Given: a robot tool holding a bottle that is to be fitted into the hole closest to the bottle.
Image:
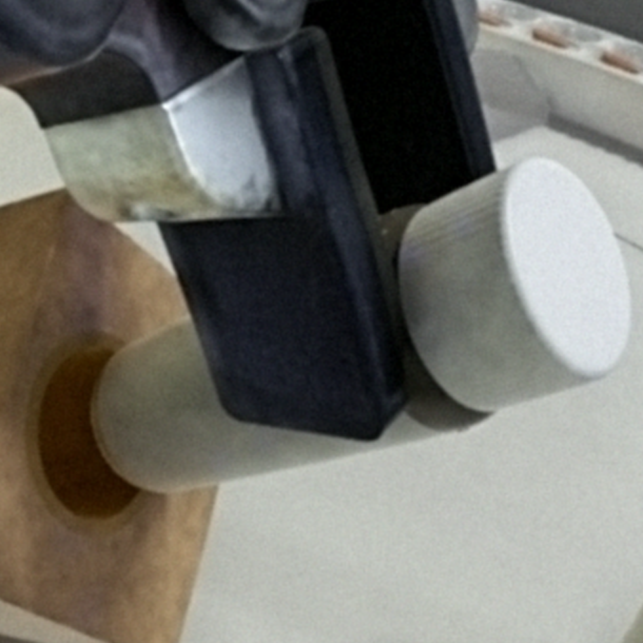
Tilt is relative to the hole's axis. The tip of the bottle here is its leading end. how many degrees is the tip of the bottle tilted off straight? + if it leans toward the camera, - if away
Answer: -20.0°
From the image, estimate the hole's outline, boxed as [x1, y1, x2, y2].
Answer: [37, 347, 153, 520]
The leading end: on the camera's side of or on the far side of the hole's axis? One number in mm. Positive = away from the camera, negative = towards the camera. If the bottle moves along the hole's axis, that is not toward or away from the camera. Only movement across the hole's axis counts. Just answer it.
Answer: 5.9
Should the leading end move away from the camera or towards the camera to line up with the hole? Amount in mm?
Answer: Towards, 5.9 mm
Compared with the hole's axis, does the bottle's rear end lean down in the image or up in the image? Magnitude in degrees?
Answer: Up, 8.3°
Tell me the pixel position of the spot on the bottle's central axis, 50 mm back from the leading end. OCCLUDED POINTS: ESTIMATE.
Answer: [378, 339]
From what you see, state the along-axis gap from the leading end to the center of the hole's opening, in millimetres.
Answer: 6.2 mm
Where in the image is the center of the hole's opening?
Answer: [99, 433]
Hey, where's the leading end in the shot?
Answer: [154, 417]
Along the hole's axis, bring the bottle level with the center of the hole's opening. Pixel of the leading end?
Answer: [123, 418]
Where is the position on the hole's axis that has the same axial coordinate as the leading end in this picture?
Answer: [130, 433]
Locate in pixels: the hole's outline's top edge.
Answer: [96, 346]
